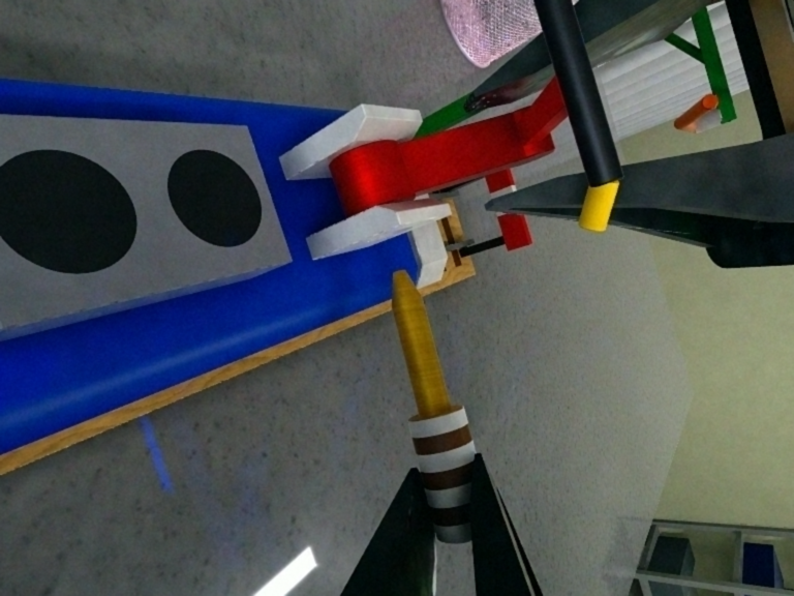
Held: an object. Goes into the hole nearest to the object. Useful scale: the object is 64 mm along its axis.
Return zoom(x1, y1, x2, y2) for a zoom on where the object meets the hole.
zoom(310, 210, 500, 400)
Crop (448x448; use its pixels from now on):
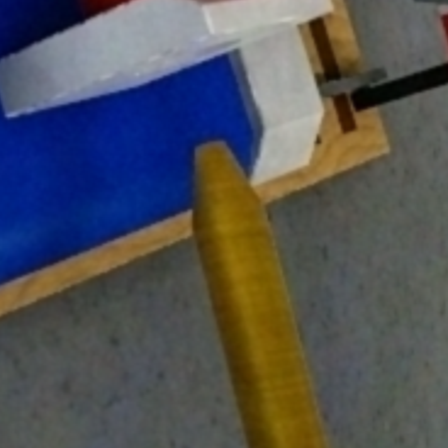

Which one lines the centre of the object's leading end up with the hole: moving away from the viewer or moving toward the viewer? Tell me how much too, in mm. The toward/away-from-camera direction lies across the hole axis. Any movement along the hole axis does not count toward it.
Unclear from this view: probably between 7 mm toward and 10 mm away. A closer look or another angle would help.

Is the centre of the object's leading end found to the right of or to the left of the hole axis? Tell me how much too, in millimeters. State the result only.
1 mm left

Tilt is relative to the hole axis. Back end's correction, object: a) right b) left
a

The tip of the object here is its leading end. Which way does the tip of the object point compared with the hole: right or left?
Right

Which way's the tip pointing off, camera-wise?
Away from the camera.

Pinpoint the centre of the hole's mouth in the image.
(188, 55)

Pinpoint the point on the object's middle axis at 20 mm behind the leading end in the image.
(257, 329)

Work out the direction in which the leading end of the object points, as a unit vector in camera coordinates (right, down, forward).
[-0.25, -0.96, 0.12]

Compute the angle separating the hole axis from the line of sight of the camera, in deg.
86.5

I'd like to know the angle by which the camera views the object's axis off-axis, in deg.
80.4

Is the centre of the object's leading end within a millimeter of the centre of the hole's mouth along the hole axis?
no

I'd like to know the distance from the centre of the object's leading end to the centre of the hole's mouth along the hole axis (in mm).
9

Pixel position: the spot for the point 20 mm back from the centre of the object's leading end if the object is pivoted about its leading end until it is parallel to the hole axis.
(263, 323)

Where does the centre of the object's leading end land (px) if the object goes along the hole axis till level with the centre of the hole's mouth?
(183, 58)
